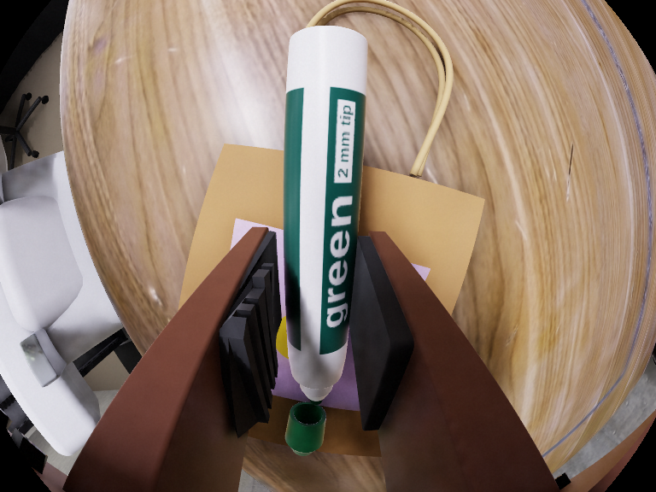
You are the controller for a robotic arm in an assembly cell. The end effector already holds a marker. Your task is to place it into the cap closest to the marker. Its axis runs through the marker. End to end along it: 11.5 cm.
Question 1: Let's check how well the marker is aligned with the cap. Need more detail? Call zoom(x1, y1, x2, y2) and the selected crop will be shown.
zoom(230, 310, 390, 470)
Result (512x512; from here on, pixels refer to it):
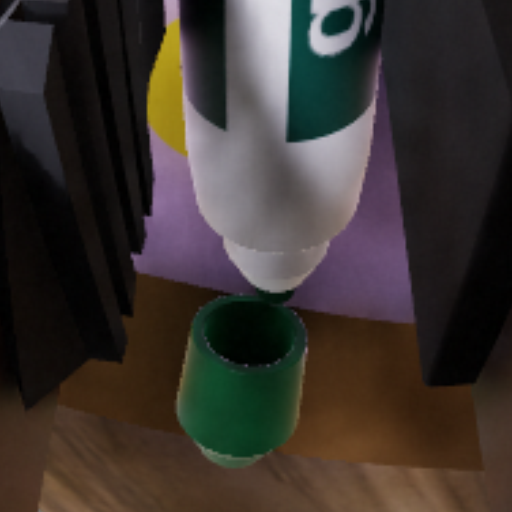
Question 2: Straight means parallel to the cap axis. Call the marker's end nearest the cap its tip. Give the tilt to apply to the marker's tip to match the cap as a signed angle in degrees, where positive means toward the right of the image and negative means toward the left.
-4.9°
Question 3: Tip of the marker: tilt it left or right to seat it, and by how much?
Left by 4.9°
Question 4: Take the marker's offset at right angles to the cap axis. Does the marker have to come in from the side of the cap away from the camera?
No
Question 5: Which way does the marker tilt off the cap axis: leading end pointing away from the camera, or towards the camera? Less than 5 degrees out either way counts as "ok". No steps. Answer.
Away
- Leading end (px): [275, 301]
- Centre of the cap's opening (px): [250, 331]
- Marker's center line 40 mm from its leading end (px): [280, 55]
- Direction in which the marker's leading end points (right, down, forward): [-0.04, 0.94, 0.35]
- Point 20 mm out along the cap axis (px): [266, 225]
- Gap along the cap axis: 12 mm
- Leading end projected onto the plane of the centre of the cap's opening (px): [263, 362]
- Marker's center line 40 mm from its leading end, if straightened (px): [324, 15]
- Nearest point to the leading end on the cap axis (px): [259, 269]
